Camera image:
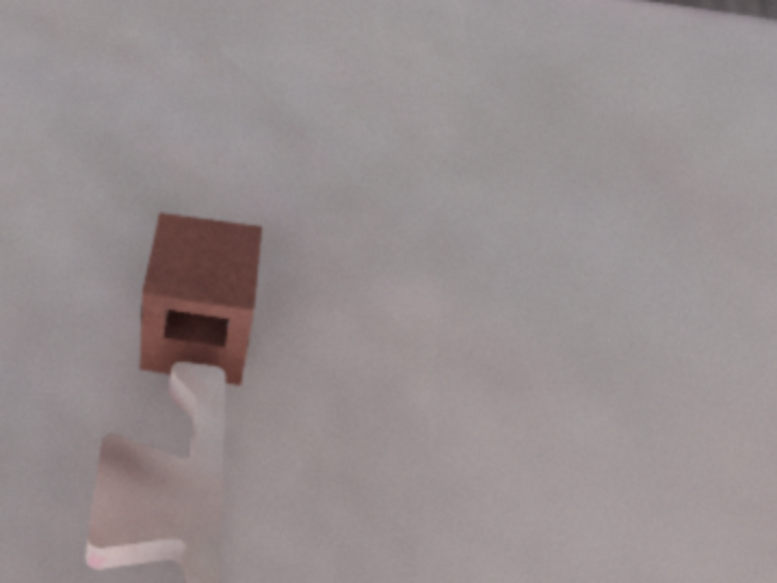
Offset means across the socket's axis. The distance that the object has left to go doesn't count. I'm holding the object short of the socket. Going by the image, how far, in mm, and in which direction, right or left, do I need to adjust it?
2 mm, left

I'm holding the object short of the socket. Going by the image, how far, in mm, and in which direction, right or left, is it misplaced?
2 mm, right

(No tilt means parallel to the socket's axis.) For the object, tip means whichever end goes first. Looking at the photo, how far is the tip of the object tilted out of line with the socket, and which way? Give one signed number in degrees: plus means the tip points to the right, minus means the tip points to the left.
-4°

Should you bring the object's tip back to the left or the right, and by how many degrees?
The right, 4°

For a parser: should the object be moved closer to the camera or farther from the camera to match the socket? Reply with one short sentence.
It should be moved closer to the camera.

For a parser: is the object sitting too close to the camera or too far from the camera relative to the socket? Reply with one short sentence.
It is too far from the camera.

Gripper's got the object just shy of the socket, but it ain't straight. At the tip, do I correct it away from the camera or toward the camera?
Toward

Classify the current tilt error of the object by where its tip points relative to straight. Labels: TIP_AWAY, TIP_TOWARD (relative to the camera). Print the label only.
TIP_AWAY

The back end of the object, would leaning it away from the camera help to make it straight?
Yes
